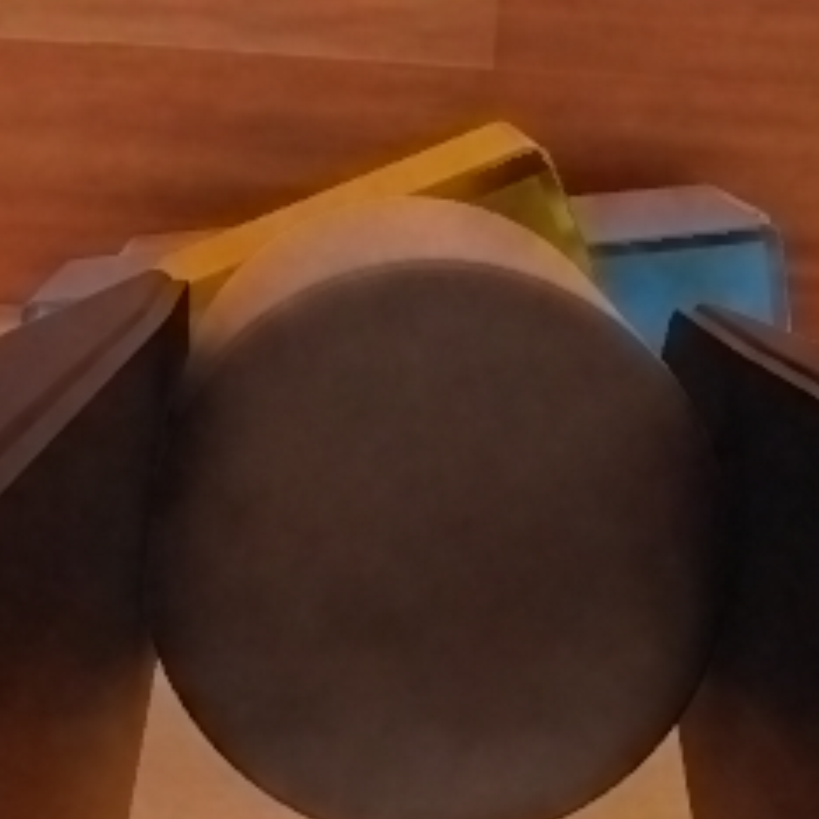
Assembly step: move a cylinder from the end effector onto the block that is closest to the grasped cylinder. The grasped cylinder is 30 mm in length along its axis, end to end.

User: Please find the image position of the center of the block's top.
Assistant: [416, 438]
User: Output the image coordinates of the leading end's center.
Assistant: [407, 428]
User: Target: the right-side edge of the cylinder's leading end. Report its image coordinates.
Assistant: [641, 428]
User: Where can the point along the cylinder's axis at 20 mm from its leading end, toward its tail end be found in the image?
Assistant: [422, 505]
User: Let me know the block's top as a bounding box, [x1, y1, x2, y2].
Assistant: [115, 141, 717, 734]
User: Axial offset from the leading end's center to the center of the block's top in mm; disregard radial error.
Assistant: Unclear when looking along the axis: probably 0 to 9 mm. A side view would settle it.
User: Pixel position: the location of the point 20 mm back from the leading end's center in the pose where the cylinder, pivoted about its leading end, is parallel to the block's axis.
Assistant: [420, 503]
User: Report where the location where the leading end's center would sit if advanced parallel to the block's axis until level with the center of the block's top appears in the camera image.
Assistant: [405, 413]
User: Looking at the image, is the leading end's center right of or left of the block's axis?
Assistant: left
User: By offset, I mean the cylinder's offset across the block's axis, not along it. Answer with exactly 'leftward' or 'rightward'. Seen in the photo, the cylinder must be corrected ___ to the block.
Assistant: rightward
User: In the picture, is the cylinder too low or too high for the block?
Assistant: It's too high in the picture.
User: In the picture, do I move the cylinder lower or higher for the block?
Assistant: Move it lower in the picture.
